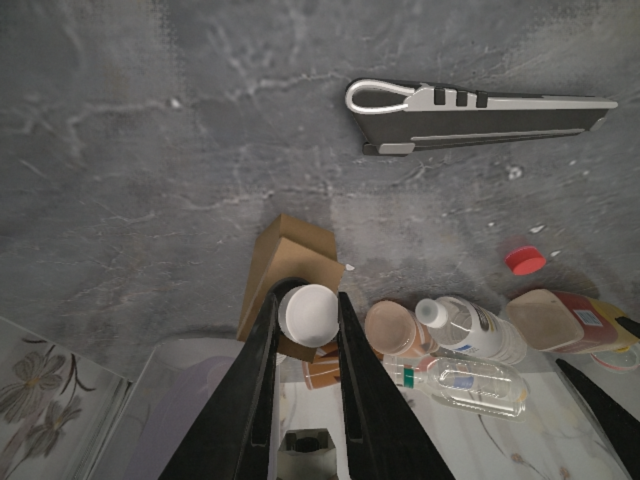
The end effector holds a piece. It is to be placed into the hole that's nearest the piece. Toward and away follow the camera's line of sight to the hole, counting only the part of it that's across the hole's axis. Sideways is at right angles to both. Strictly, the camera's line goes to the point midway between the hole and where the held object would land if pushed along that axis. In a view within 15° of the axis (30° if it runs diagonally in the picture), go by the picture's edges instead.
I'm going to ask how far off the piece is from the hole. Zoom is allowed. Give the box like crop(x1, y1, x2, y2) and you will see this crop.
crop(230, 250, 360, 380)
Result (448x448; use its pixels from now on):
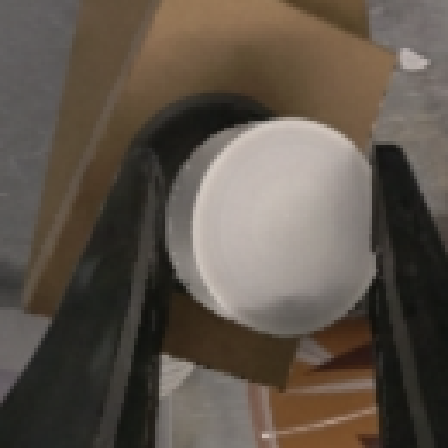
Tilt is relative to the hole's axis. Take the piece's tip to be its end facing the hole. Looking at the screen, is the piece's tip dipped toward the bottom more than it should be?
Yes
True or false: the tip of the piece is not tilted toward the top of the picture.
True
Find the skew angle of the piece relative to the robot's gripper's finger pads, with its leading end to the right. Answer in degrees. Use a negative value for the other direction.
-19
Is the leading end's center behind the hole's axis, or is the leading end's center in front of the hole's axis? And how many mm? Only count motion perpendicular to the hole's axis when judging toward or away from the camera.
Behind, 2.1 mm
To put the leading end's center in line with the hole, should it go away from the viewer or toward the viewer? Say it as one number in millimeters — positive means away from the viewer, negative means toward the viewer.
-2.1
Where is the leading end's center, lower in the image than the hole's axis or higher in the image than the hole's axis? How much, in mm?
Lower, 0.8 mm
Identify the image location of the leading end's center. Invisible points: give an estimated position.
[258, 218]
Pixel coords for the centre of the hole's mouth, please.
[215, 192]
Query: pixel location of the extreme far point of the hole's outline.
[288, 228]
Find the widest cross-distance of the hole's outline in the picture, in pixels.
184 px
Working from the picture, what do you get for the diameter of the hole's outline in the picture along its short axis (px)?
168 px
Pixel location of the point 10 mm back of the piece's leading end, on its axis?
[278, 221]
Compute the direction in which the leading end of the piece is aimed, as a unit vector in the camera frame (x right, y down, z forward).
[-0.37, 0.25, 0.90]
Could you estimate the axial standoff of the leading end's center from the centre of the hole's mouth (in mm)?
23.1 mm
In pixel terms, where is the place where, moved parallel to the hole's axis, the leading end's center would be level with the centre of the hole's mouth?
[222, 200]
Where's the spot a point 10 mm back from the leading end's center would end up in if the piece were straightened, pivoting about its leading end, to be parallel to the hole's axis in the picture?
[277, 228]
